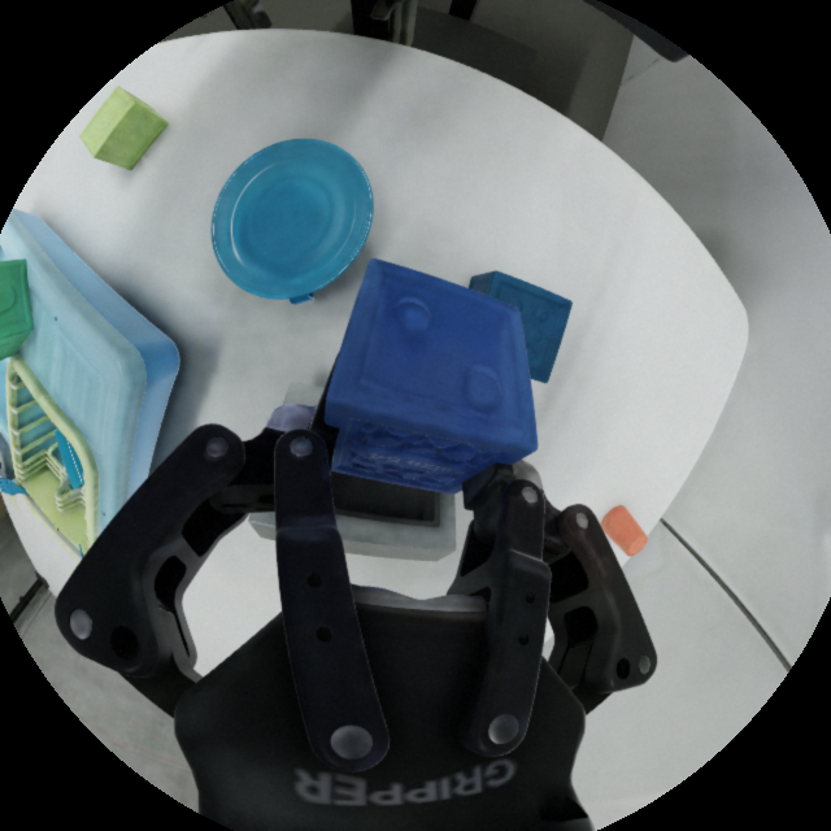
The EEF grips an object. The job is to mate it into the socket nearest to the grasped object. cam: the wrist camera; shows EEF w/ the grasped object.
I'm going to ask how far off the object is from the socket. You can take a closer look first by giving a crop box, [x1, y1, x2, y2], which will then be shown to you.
[250, 250, 580, 580]
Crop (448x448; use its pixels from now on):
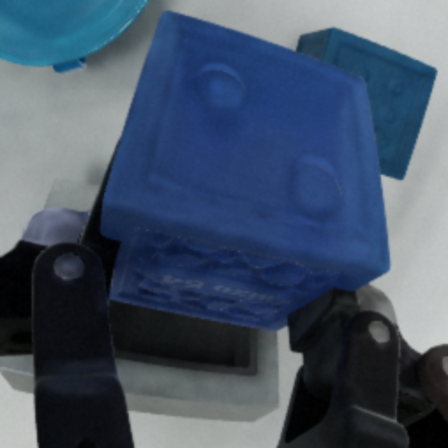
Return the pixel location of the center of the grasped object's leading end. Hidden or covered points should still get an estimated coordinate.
(200, 231)
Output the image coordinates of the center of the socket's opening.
(181, 291)
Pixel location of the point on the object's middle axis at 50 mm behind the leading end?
(264, 129)
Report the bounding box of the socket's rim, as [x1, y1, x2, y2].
[97, 221, 249, 368]
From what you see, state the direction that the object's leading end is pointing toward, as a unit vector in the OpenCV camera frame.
[-0.31, 0.43, 0.85]
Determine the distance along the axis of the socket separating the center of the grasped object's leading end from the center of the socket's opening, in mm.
40 mm
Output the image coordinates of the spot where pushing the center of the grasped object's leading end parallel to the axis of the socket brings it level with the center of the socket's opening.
(178, 292)
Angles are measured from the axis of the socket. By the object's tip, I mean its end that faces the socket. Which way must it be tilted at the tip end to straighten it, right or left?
right
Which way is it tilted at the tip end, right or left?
left
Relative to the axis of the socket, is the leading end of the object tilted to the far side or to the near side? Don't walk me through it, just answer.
far side
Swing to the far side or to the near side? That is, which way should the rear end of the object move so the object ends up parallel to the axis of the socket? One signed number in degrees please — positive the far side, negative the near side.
+8
